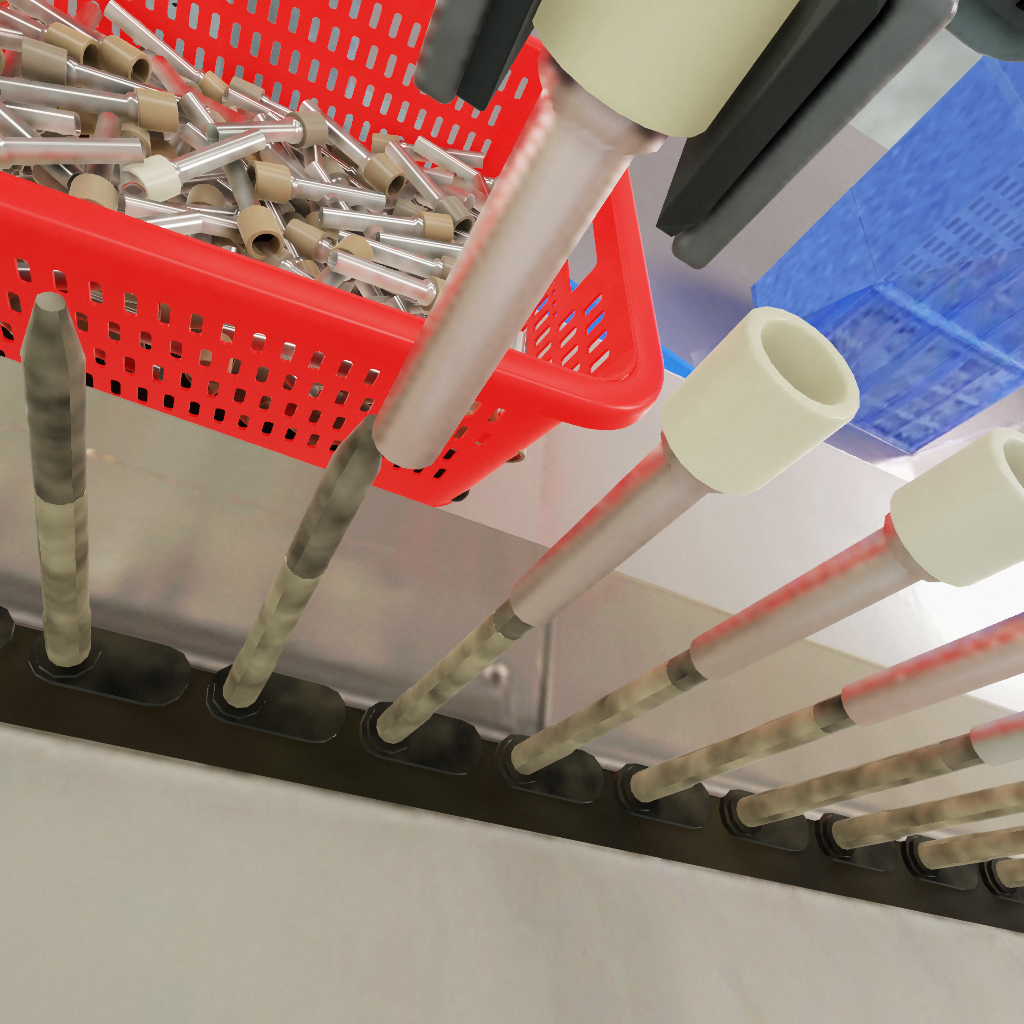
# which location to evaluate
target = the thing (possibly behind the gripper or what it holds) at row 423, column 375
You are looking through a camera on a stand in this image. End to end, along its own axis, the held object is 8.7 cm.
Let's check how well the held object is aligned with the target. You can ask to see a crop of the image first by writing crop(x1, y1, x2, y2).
crop(300, 310, 520, 530)
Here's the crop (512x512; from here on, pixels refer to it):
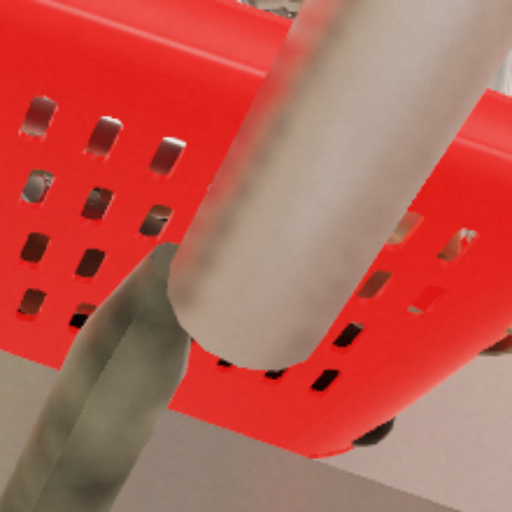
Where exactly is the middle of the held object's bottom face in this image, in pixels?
(247, 301)
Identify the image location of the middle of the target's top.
(176, 263)
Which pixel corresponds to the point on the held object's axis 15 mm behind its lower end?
(323, 170)
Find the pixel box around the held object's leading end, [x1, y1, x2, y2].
[167, 236, 323, 370]
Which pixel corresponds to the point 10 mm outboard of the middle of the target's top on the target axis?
(219, 178)
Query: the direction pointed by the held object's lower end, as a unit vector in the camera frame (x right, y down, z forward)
[-0.44, 0.51, 0.74]
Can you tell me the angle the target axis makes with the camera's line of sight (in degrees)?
41
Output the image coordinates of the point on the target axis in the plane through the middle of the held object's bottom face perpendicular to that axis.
(184, 247)
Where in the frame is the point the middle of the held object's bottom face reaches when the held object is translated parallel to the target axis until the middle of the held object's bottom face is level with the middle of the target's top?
(238, 317)
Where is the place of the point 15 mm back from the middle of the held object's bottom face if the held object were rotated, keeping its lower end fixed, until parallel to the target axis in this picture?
(322, 171)
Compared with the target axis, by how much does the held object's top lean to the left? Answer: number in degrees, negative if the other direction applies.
0
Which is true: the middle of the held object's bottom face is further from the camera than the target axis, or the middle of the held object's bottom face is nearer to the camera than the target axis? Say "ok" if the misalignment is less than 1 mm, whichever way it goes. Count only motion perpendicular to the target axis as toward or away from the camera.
Nearer
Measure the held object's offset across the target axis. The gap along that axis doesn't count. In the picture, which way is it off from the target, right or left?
right
